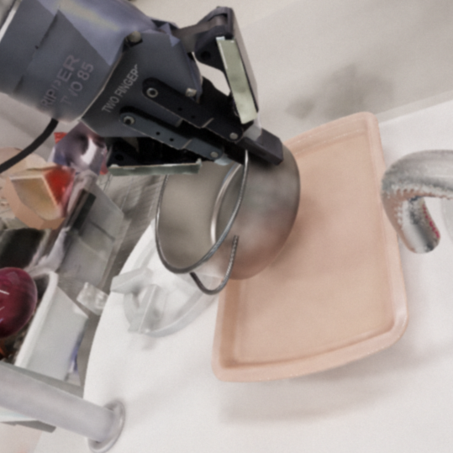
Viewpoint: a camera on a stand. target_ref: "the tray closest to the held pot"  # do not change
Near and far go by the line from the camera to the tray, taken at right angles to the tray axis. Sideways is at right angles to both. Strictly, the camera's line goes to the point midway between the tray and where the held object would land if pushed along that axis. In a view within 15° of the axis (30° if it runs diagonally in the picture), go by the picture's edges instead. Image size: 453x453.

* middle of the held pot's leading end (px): (255, 209)
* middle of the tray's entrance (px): (299, 230)
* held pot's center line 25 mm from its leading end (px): (229, 200)
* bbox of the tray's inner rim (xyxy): [215, 111, 399, 378]
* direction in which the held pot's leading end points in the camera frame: [0.75, 0.32, 0.58]
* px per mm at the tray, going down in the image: 1.3
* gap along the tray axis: 25 mm
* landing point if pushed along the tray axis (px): (272, 225)

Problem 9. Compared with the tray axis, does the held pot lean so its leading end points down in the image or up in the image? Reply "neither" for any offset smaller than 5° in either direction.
up

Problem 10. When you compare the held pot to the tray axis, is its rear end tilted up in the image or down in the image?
down

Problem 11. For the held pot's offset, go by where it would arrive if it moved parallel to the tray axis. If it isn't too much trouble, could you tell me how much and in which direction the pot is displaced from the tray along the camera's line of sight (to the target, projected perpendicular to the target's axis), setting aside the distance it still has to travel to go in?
27 mm away from the camera

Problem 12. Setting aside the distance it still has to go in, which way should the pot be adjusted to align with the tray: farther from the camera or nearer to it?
Nearer
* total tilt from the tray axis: 20°
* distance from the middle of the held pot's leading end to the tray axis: 30 mm
